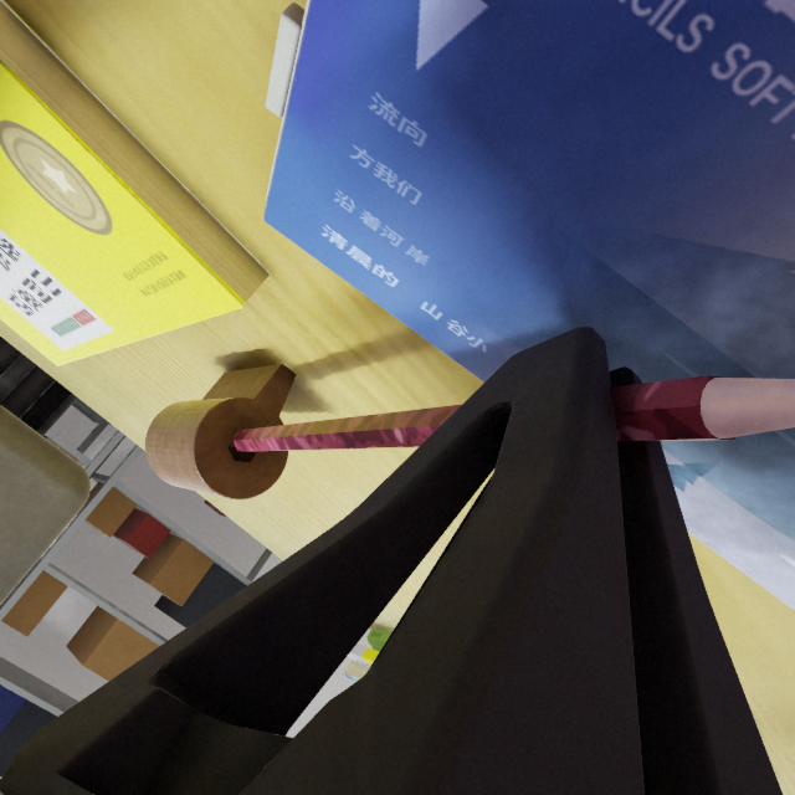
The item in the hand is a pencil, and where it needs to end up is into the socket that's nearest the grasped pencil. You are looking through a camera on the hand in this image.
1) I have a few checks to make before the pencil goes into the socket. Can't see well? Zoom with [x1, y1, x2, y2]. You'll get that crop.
[190, 390, 320, 520]
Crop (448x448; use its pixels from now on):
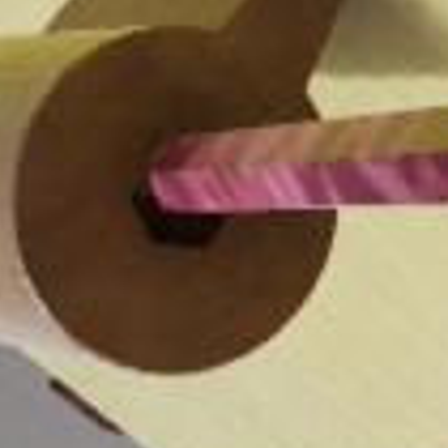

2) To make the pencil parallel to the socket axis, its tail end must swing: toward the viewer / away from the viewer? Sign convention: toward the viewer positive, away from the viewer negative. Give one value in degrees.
-7

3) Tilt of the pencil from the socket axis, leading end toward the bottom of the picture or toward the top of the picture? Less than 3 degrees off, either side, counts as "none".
none

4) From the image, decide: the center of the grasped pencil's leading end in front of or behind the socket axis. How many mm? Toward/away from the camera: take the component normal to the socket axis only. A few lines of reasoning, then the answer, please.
Leading end at (186, 174), socket at (182, 199)
Gap along the axis ≈ 3.1 mm
Pushed straight in, it lands at (172, 173)
Its miss has a component of 12.5 px toward the viewer
Scale that way ≈ 10.7 px/mm
Offset = 12.5 / 10.7 = 1.2 mm
=> In front, 1.2 mm

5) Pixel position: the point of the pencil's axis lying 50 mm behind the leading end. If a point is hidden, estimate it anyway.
(394, 159)

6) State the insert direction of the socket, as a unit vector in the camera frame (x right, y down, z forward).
[-0.57, 0.03, 0.82]

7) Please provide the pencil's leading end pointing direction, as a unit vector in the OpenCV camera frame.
[-0.47, 0.07, 0.88]

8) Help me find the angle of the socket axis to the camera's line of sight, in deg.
23 degrees
